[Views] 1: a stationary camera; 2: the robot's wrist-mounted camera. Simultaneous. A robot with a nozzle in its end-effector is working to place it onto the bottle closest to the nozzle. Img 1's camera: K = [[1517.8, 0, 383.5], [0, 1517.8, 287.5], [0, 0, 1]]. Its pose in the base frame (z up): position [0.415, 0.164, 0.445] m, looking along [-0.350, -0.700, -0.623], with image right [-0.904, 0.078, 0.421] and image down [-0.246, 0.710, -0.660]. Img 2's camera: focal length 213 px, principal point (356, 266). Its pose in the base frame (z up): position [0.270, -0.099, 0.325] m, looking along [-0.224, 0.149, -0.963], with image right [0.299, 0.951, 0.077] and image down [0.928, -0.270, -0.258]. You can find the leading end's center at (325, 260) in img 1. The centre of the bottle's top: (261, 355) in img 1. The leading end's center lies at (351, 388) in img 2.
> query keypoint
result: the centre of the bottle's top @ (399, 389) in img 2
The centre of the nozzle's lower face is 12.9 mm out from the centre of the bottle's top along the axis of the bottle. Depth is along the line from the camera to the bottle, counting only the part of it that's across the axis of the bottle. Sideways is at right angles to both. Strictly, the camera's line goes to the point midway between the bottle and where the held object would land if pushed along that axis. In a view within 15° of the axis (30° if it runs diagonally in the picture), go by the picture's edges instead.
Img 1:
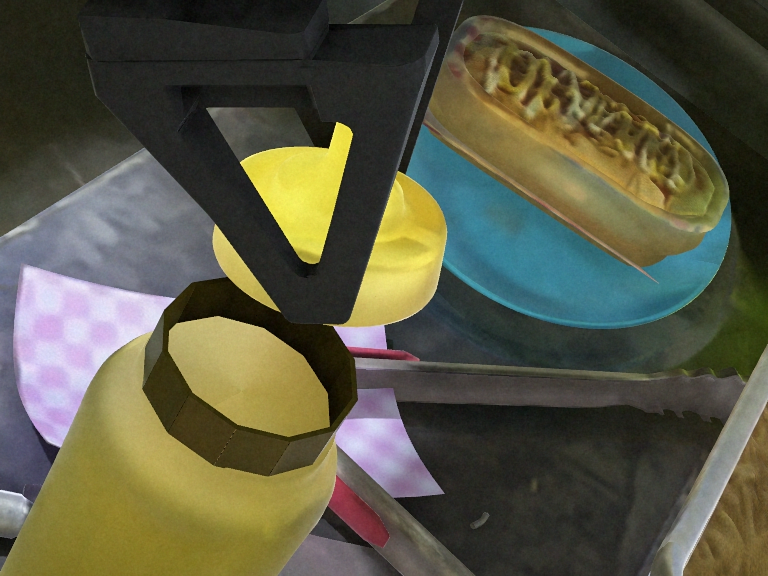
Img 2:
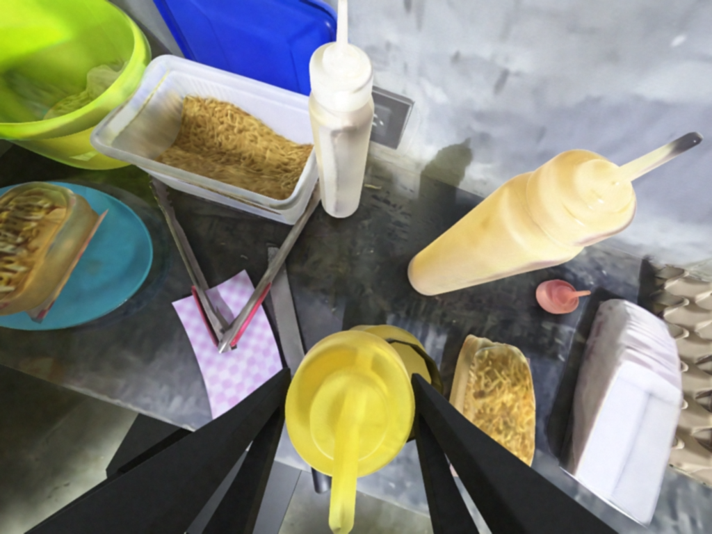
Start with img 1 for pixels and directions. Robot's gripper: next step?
Tilt the nozzle's back end 15.7° right and 3.8° to the near side, pivoting on its leading end. Move the nozzle 1.5 mm left and 26.9 mm to the near side. Then slide it straight on.
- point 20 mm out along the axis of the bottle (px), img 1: (294, 299)
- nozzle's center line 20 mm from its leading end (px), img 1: (339, 191)
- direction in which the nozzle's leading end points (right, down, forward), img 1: [-0.19, 0.81, 0.56]
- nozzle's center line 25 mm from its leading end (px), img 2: (348, 428)
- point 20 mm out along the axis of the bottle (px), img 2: (411, 402)
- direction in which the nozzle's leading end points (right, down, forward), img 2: [0.02, 0.00, 1.00]
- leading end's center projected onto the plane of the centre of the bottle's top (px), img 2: (349, 381)
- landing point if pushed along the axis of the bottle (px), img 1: (304, 294)

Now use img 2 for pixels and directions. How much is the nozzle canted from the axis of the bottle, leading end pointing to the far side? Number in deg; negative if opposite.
-10.4

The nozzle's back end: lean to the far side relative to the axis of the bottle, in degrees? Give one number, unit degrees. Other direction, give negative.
10.4

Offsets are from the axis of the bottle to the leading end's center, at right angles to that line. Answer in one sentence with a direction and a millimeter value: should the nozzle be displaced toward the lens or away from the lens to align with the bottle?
It should be displaced 17.6 mm away from the lens.

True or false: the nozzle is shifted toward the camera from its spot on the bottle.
True
